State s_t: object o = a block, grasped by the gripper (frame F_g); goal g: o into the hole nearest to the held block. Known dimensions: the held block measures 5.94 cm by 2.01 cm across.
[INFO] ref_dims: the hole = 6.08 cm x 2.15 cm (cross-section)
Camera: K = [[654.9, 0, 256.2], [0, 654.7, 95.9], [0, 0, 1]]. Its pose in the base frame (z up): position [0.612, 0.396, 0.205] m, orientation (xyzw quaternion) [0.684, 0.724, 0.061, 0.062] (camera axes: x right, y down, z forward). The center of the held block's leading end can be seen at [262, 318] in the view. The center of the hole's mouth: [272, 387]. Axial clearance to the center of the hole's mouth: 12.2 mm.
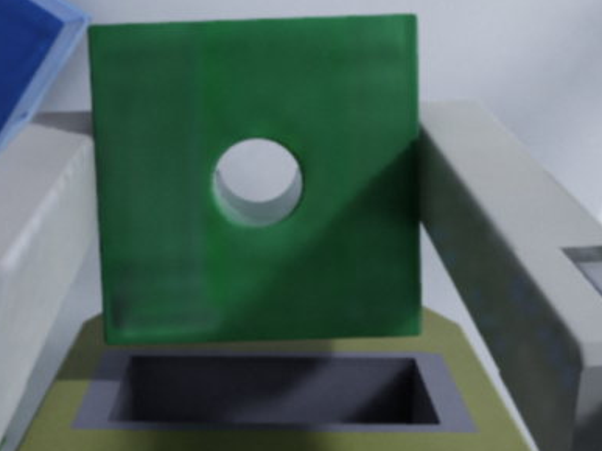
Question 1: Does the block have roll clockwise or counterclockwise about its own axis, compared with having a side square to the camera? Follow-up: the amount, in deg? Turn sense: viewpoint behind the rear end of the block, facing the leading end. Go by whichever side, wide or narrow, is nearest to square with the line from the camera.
0.8 degrees clockwise
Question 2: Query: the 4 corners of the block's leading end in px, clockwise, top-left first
[126, 303], [399, 295], [422, 336], [104, 346]
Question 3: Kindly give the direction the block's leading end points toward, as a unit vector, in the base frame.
[0.99, 0.09, 0.09]
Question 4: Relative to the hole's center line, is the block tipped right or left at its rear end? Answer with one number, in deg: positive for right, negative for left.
-2.2
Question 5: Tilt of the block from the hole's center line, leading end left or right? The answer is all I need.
Right
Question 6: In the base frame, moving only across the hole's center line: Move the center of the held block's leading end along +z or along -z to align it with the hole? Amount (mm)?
4.4 mm +z
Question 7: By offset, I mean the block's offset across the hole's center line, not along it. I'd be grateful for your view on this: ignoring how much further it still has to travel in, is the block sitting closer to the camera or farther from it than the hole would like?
farther
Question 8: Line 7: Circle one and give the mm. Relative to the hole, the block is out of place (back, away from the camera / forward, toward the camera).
Back, away from the camera, 4.4 mm
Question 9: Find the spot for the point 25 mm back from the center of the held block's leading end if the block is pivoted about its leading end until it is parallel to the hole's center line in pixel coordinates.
[263, 200]
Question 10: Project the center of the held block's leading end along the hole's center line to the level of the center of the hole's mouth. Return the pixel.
[262, 374]
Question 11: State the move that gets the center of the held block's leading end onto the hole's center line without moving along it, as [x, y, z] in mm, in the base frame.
[-0.1, 2.0, 4.4]
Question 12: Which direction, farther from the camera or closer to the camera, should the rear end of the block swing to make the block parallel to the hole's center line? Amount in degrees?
5.0 degrees closer
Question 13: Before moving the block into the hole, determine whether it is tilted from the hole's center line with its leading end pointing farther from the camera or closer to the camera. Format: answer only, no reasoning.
Closer
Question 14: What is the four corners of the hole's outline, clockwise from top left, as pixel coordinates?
[130, 355], [414, 357], [441, 424], [107, 421]
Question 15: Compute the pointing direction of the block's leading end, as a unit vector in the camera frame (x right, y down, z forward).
[0.03, 1.00, 0.08]
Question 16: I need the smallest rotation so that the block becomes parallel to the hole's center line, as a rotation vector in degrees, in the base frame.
[0, 5, -2]
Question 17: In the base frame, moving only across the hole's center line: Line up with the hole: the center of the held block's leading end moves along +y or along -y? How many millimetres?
2.0 mm +y
